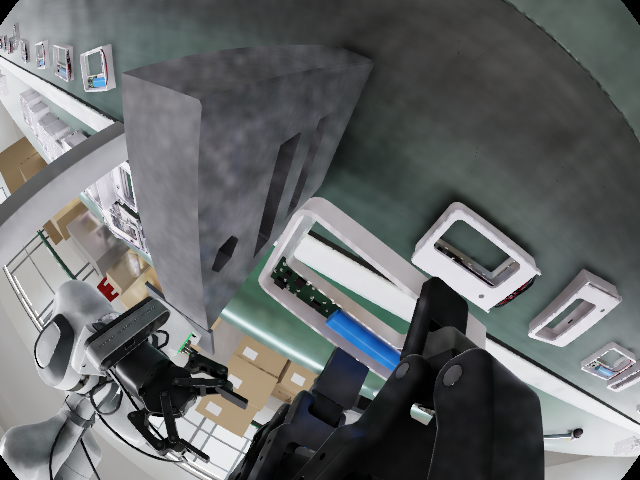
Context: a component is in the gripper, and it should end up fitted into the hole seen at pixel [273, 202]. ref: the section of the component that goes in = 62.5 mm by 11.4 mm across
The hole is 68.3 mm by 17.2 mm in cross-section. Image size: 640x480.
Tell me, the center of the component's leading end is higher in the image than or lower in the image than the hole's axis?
lower
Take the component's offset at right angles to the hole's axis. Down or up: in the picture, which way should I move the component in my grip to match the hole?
up
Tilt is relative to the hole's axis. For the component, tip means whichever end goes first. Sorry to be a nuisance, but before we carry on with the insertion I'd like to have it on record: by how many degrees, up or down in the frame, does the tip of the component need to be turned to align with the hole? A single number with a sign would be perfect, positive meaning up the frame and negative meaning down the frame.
-8°
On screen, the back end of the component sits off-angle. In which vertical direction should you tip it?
Up
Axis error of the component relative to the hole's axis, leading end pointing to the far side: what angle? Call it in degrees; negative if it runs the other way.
-3
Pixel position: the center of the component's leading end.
(279, 243)
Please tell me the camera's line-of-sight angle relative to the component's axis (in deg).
84
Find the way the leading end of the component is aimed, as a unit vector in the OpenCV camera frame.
[-0.80, -0.60, 0.00]
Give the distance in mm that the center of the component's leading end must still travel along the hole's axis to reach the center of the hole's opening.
11.9 mm
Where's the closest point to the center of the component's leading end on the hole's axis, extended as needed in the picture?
(295, 215)
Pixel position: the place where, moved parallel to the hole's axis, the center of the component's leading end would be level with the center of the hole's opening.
(257, 230)
